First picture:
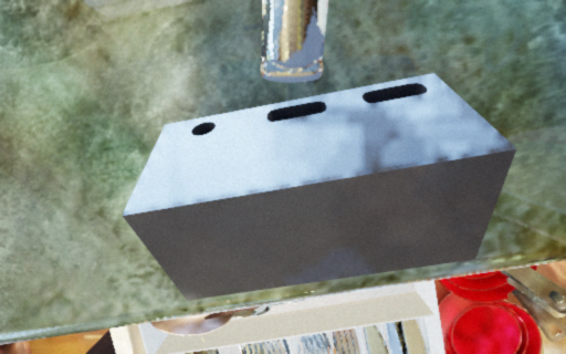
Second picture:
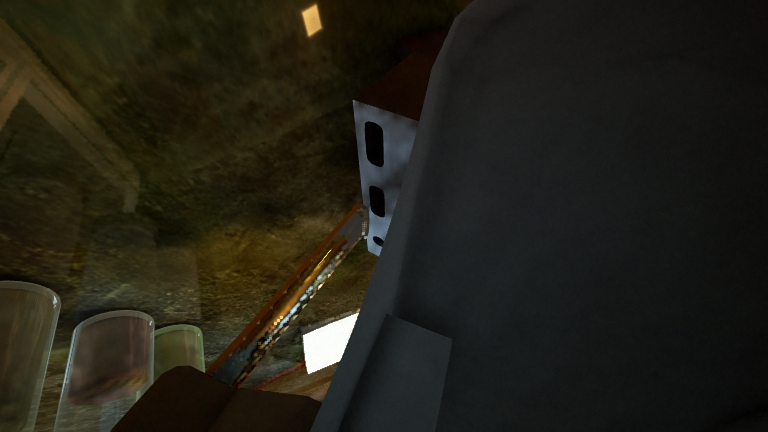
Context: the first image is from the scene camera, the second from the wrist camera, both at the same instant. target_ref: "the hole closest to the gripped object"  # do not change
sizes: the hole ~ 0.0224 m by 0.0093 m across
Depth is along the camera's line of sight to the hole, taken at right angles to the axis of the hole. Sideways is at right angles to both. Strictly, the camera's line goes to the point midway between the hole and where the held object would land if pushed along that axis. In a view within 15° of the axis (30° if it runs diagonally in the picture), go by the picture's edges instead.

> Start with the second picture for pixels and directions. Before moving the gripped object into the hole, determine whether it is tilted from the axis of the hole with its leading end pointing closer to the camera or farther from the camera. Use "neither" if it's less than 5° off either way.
farther

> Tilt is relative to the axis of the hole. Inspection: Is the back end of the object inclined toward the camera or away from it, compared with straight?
The back end is inclined 14° toward the camera.

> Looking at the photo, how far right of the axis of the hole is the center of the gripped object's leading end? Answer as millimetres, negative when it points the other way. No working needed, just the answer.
0.2

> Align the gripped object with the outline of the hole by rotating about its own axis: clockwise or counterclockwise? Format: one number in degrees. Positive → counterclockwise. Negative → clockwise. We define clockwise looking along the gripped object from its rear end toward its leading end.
-2

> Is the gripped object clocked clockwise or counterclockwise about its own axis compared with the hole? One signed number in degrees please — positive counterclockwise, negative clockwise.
2

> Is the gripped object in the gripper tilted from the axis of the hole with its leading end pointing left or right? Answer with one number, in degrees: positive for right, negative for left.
0

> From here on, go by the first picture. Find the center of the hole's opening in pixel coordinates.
[296, 111]

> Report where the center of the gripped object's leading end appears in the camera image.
[291, 79]

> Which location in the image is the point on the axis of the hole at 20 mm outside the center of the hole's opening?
[287, 57]

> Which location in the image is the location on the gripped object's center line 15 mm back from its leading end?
[294, 34]

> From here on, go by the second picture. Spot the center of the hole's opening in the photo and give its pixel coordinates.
[377, 202]

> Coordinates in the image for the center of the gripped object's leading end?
[363, 218]

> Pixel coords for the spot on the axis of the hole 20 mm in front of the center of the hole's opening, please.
[354, 228]

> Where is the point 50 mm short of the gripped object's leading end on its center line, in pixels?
[299, 293]

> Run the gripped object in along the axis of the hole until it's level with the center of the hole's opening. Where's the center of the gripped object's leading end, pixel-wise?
[377, 202]

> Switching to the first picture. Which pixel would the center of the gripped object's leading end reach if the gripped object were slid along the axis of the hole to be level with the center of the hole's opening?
[296, 111]
